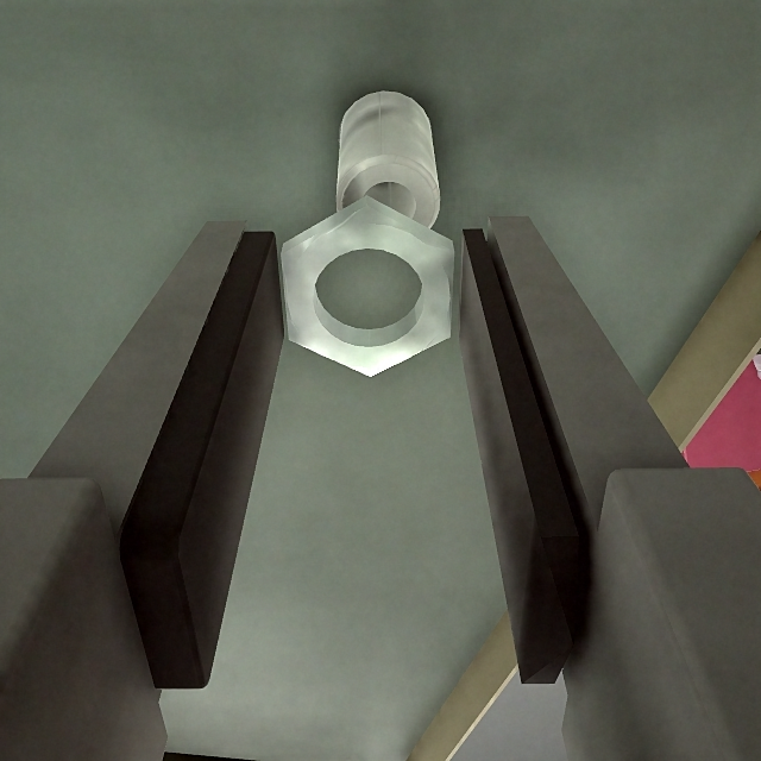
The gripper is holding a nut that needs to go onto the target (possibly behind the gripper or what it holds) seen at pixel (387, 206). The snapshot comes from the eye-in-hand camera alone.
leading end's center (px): x=368, y=283
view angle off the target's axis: 29°
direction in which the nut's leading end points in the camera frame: [-0.01, -0.57, 0.82]
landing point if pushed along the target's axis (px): x=368, y=259

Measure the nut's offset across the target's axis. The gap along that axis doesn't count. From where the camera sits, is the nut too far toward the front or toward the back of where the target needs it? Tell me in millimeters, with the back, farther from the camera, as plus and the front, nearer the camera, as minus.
+6.4 mm

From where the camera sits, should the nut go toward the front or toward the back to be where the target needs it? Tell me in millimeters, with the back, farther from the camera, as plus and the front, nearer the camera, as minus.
-6.4 mm

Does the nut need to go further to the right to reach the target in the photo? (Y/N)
Y

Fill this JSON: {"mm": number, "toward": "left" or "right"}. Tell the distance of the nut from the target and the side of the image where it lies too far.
{"mm": 2.1, "toward": "left"}

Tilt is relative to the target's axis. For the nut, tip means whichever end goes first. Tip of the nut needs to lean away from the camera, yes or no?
No

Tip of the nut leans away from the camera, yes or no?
Yes
